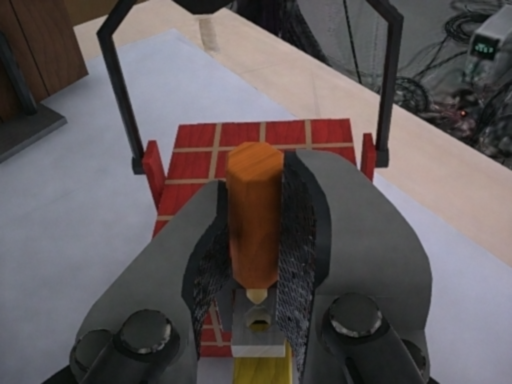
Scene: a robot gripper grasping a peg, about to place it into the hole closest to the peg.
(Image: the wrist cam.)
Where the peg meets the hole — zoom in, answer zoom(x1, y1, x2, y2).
zoom(160, 200, 310, 350)
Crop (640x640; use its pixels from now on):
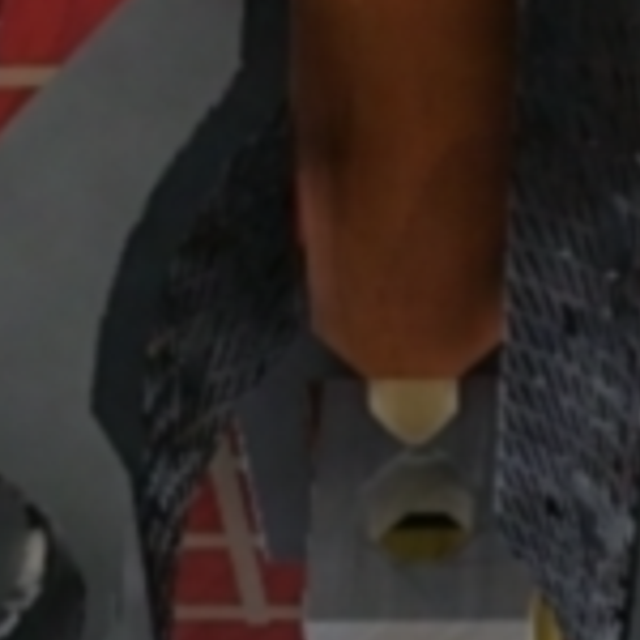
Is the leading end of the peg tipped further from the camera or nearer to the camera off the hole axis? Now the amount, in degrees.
further, 3.4°
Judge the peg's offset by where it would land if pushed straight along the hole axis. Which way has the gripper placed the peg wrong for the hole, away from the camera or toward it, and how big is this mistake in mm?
Away from the camera, 3 mm.
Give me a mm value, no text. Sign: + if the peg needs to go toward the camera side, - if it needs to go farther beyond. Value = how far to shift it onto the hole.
3
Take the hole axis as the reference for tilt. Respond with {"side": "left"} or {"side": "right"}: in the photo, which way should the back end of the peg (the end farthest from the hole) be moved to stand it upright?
{"side": "left"}
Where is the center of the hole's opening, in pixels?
(420, 510)
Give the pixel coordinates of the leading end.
(414, 424)
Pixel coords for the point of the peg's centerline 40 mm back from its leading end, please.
(408, 61)
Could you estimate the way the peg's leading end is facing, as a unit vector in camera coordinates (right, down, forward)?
[0.01, 0.68, 0.73]
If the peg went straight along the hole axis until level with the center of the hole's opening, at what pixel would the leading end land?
(421, 477)
